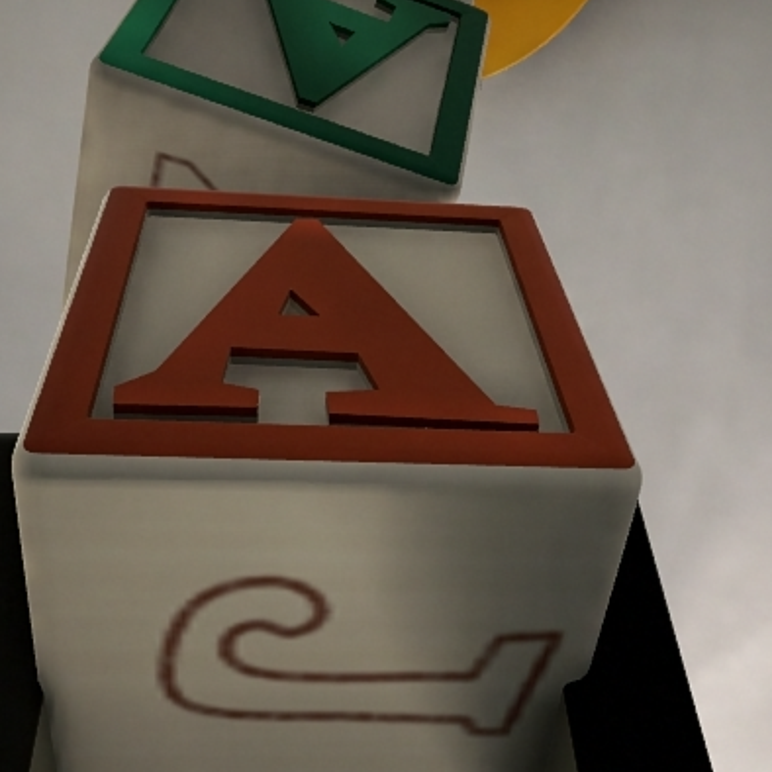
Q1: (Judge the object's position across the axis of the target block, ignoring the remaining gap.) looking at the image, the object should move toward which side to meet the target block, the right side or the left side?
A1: the left side
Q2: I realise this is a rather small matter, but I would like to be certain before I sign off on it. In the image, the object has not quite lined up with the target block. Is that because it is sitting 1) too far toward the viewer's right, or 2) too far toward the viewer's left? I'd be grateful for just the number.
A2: 1
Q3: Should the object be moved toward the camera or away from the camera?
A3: away from the camera
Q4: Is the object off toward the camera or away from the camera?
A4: toward the camera
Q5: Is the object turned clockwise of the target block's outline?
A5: No.
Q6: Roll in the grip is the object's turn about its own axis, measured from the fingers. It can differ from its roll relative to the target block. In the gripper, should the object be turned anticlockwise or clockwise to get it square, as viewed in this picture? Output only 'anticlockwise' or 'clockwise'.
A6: anticlockwise
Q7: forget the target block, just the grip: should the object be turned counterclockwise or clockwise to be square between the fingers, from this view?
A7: counterclockwise
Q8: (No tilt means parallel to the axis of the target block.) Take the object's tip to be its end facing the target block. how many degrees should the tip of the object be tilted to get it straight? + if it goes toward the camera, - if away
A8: +15°
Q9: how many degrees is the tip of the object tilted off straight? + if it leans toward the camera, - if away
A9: -15°
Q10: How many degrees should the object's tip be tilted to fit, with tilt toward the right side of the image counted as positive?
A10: 9°
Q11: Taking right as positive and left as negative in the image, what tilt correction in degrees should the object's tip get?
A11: 9°
